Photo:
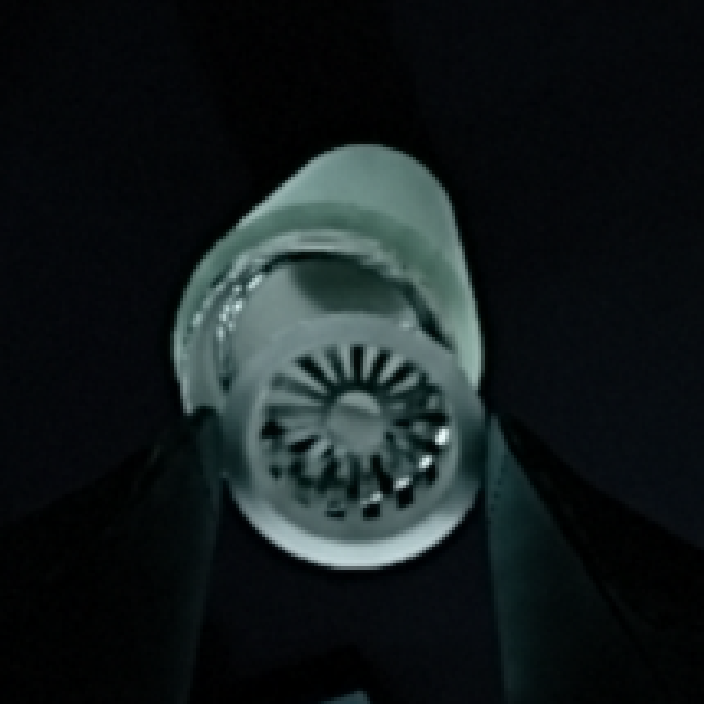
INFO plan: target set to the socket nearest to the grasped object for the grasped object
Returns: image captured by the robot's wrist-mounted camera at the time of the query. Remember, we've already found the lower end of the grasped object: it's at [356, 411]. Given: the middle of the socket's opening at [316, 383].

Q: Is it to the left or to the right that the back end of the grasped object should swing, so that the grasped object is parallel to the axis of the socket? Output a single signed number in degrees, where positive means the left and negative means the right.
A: 1
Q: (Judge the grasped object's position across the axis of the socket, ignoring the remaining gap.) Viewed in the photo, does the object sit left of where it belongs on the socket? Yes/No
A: No
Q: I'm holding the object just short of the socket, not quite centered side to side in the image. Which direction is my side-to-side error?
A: Rightward.
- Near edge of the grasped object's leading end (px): [378, 327]
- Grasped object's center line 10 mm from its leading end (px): [354, 431]
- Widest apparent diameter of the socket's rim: 266 px
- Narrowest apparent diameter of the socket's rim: 250 px
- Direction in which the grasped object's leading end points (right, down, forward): [0.00, -0.23, 0.97]
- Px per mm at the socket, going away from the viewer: 5.3
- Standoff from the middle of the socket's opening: 6.8 mm
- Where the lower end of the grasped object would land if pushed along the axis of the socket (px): [359, 398]
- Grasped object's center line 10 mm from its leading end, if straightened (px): [352, 432]
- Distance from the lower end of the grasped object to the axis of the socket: 8.0 mm
